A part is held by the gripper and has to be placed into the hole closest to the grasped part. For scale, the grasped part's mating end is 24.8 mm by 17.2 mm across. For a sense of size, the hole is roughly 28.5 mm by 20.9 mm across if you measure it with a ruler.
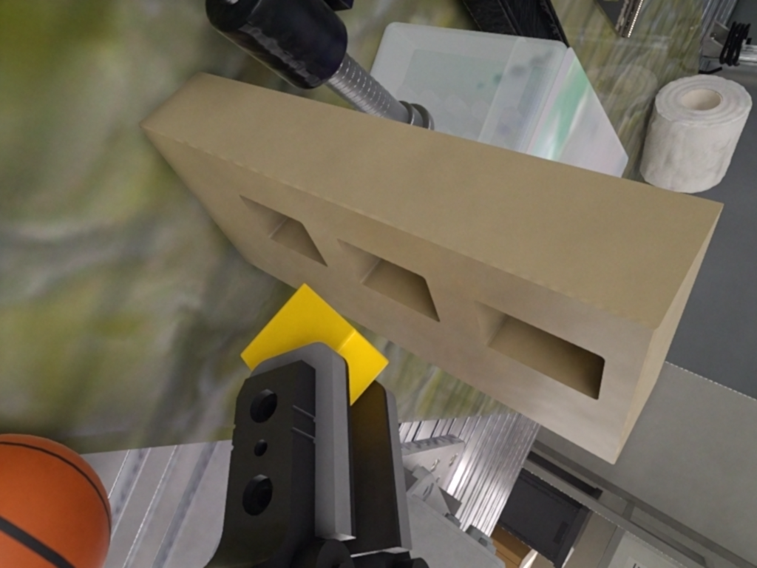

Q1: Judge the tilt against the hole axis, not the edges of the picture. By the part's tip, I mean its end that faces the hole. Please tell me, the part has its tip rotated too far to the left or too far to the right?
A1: Too far to the right.
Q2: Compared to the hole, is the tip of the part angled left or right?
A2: Right.
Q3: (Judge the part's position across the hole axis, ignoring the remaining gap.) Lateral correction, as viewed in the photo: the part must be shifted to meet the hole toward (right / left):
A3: Right
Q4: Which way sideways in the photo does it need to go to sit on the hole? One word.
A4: right
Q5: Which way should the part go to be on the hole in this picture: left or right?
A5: right
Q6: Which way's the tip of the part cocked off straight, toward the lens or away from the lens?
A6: Toward
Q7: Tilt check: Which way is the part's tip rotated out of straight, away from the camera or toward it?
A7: The tip is rotated 13° toward the camera.
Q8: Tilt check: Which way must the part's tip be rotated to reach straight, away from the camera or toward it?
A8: The tip must be rotated 13° away from the camera.
